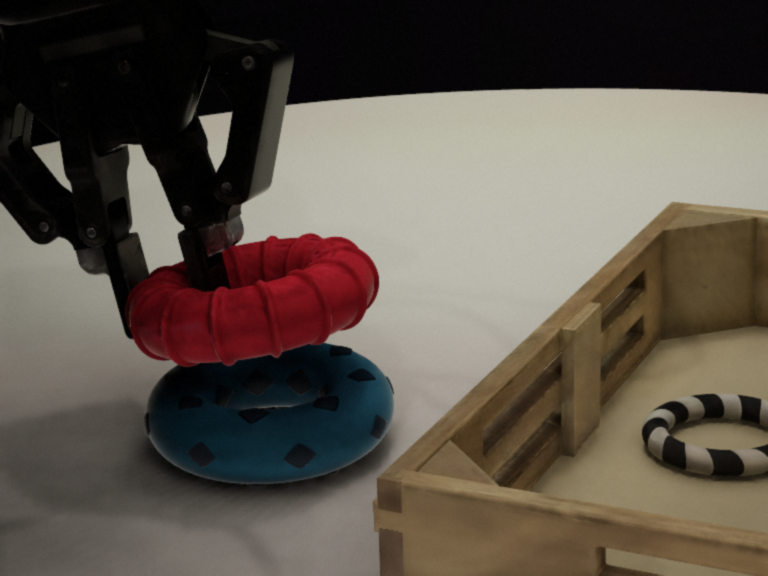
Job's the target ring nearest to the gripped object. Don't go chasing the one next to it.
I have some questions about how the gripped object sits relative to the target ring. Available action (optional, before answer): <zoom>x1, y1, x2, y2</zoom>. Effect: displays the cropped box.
<zoom>60, 190, 430, 560</zoom>
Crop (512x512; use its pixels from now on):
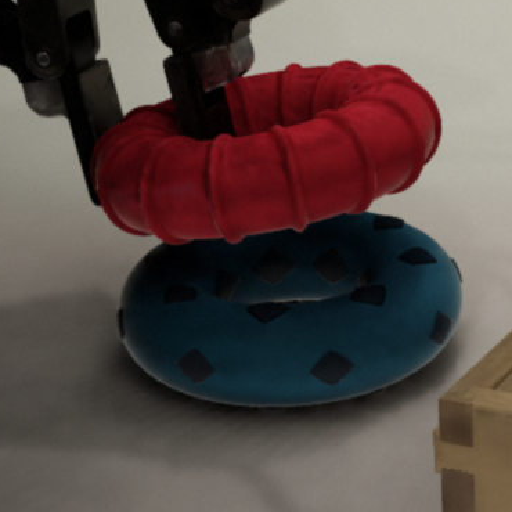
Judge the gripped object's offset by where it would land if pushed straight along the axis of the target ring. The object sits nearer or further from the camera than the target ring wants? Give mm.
Nearer, 2.6 mm.
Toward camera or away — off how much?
2.6 mm toward the camera.
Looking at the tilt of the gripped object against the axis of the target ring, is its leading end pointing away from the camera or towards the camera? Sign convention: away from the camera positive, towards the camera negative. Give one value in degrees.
-5
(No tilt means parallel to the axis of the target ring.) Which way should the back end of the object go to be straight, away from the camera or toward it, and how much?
Toward the camera, 5 degrees.
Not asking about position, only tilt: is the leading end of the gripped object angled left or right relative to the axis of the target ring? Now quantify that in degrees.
Right, 7 degrees
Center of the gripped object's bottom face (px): (275, 198)
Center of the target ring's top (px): (287, 253)
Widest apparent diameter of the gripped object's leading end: 297 px
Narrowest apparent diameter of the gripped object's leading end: 79 px
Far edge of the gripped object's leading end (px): (274, 159)
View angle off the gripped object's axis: 74 degrees
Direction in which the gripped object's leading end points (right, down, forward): [0.17, 0.95, 0.26]
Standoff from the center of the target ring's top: 17.9 mm
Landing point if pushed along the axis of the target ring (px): (280, 258)
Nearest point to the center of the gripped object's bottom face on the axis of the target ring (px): (283, 194)
